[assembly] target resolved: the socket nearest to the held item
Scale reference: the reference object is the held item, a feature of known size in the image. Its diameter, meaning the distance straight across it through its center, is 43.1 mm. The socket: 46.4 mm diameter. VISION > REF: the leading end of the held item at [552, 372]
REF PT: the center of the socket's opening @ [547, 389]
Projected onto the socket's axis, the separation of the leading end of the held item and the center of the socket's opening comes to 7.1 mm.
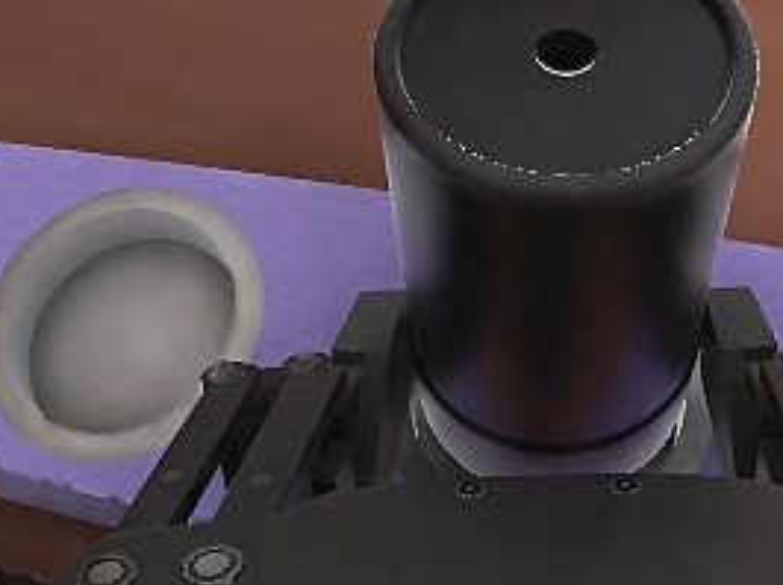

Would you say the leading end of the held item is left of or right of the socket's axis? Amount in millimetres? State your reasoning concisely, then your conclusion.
Lower end at [552, 372], socket at [547, 389]
Gap along the axis ≈ 7.1 mm
Pushed straight in, it lands at [551, 389]
Its miss has a component of 4.0 px right
Scale that way ≈ 5.98 px/mm
Offset = 4.0 / 5.98 = 0.7 mm
=> 0.7 mm right
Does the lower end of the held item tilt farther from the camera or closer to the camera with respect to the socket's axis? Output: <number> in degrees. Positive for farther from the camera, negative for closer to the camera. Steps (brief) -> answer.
If it were straight, the held item would be seen about 23° from end-on
It's seen about 27° from end-on
Its top leans 27 - 23 = 4° farther from the camera, so its lower end points closer to the camera
=> -4
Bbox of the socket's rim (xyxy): [409, 268, 685, 522]
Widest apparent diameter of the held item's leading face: 266 px
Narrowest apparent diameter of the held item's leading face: 237 px
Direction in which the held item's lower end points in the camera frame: [0.02, 0.52, 0.85]
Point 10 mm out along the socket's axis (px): [548, 365]
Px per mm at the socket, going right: 6.0
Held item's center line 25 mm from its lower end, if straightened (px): [555, 301]
